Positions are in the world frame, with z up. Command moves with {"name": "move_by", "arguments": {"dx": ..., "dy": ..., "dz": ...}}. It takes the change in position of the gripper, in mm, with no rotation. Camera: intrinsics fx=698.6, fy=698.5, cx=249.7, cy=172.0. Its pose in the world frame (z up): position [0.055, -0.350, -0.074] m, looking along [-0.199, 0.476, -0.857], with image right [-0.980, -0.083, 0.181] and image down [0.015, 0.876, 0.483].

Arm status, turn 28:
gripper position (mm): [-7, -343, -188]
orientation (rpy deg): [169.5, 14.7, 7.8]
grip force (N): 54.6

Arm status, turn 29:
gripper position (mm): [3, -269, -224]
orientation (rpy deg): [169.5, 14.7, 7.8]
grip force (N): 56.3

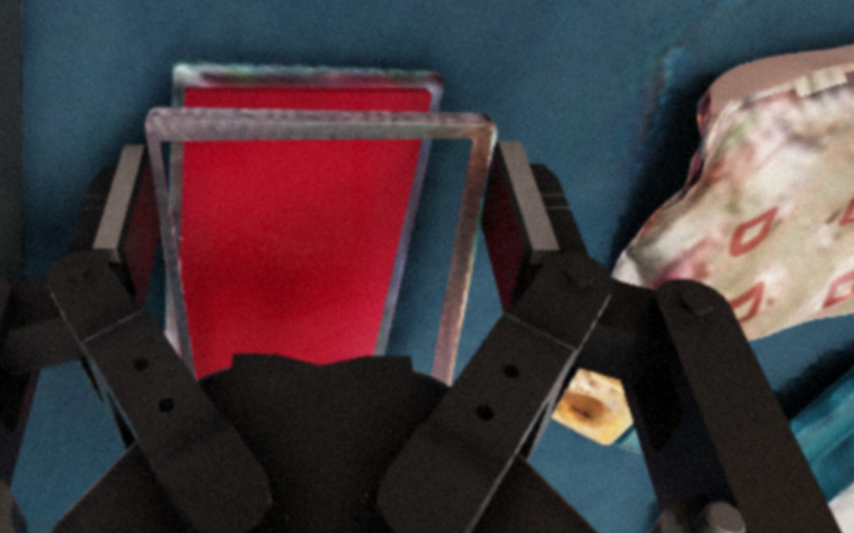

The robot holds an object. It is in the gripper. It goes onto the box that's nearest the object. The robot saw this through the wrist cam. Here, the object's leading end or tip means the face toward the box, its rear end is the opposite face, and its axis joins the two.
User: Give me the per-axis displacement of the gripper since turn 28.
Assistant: [10, 74, -36]
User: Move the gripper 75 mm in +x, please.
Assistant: {"name": "move_by", "arguments": {"dx": 75, "dy": 0, "dz": 0}}
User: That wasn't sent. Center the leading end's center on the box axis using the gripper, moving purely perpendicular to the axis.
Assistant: {"name": "move_by", "arguments": {"dx": 0, "dy": 4, "dz": 0}}
